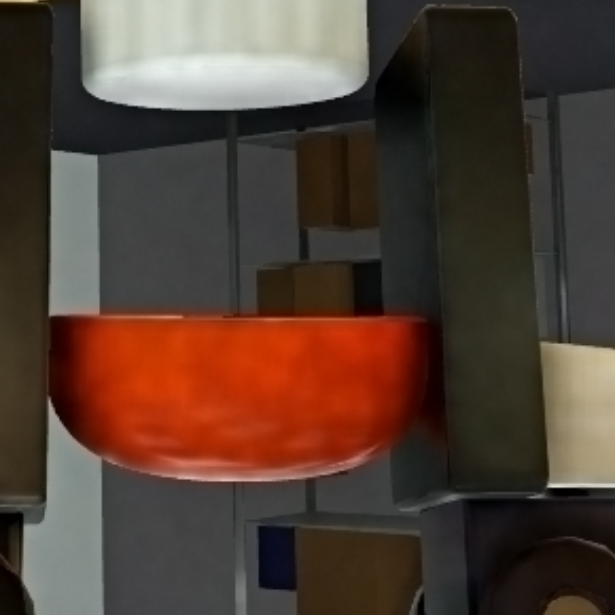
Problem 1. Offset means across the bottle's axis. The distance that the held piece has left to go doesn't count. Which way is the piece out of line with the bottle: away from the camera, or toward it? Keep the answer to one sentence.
It is out of line away from the camera.
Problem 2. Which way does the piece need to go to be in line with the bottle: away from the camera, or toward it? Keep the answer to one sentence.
It needs to go toward the camera.
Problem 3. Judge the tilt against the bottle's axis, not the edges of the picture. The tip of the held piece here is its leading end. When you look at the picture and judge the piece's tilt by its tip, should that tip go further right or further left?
The tip should go further left.
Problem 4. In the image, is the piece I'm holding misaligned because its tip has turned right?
Yes
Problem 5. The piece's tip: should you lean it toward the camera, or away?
away
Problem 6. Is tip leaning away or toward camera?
toward
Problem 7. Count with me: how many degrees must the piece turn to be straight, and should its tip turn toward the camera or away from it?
1.7 degrees, away from the camera.
